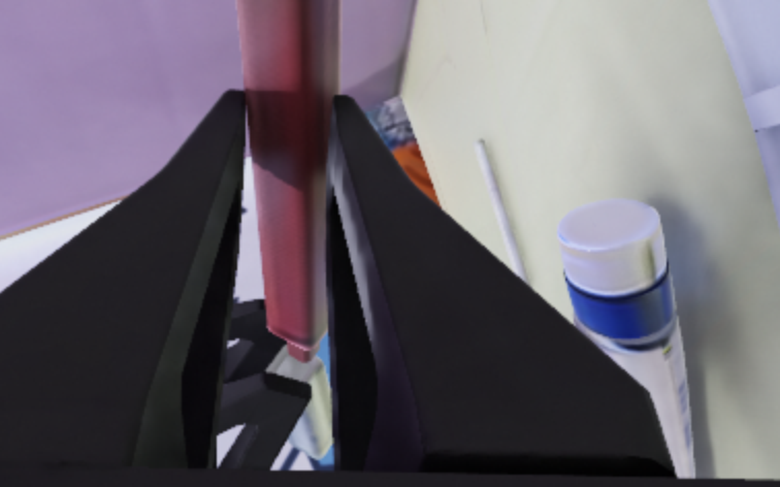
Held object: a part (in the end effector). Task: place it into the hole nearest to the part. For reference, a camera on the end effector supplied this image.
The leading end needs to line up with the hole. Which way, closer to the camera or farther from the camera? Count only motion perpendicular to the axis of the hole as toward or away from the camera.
Farther
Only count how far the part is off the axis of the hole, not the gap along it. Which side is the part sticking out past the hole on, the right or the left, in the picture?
right
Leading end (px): (303,348)
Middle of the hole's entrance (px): (293,369)
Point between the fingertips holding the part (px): (287,121)
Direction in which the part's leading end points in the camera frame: [0.00, 0.68, 0.73]
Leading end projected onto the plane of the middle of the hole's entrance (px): (313,382)
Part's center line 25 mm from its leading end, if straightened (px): (286,290)
